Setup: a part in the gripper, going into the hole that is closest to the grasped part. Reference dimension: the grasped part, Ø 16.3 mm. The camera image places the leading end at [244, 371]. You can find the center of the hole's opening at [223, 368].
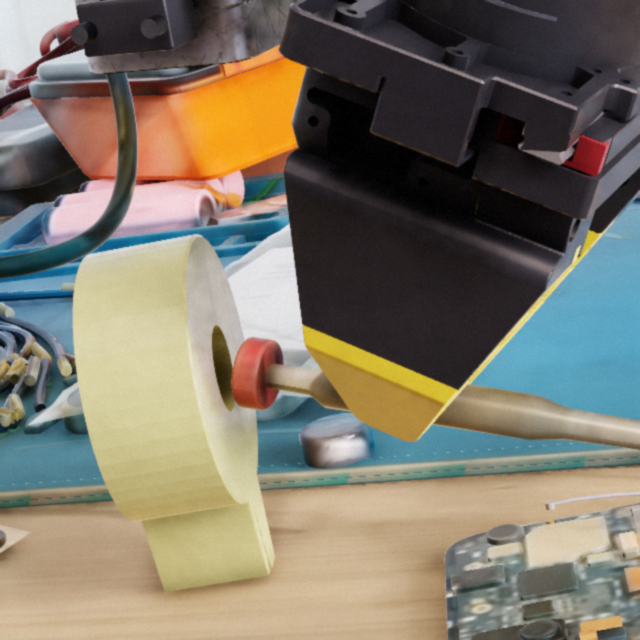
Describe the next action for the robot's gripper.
Swing the part's tail end 18 degrees up in the image and 12 degrees farther from the camera, pivoting on its leading end. Shift the part 1.6 mm up in the image and 1.7 mm farther from the camera. Then guide it straight in.
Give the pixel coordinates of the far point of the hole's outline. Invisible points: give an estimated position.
[232, 366]
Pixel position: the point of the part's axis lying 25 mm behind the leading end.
[345, 387]
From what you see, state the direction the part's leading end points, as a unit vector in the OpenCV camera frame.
[-0.92, -0.14, 0.36]
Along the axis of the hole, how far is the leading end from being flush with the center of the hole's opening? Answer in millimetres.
5.1 mm
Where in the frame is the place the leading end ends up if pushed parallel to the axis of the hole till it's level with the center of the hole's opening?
[223, 375]
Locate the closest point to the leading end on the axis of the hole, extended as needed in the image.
[245, 364]
